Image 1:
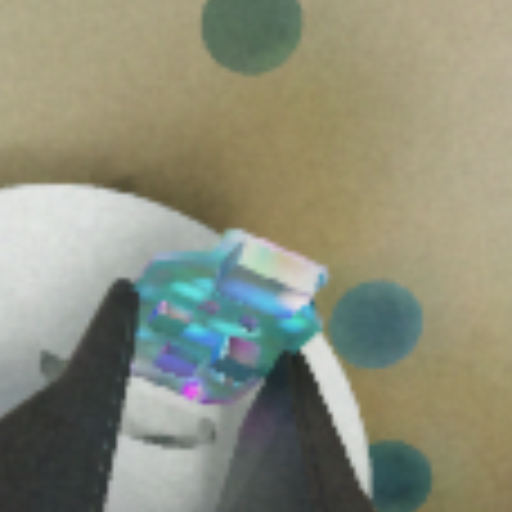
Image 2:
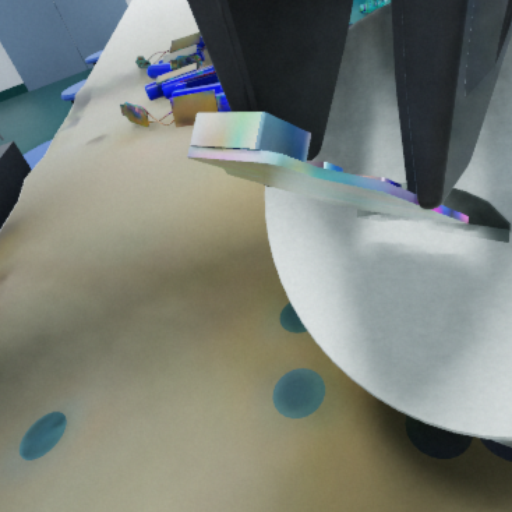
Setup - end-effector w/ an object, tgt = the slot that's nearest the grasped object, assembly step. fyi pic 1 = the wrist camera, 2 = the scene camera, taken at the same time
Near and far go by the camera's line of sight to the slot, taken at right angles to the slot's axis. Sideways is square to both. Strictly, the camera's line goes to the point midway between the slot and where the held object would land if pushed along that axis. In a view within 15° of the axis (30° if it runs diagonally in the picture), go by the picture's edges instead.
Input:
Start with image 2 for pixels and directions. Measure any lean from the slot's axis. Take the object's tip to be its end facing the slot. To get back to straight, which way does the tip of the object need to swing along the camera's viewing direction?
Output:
Toward the camera
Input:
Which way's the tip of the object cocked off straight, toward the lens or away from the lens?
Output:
Away
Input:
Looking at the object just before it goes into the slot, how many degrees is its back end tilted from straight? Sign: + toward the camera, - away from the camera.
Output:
+3.8°
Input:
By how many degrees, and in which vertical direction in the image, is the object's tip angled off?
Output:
11.1° down
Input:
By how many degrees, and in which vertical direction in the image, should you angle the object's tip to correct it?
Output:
11.1° up
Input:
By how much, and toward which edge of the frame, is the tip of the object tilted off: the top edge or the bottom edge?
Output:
11.1° toward the bottom edge
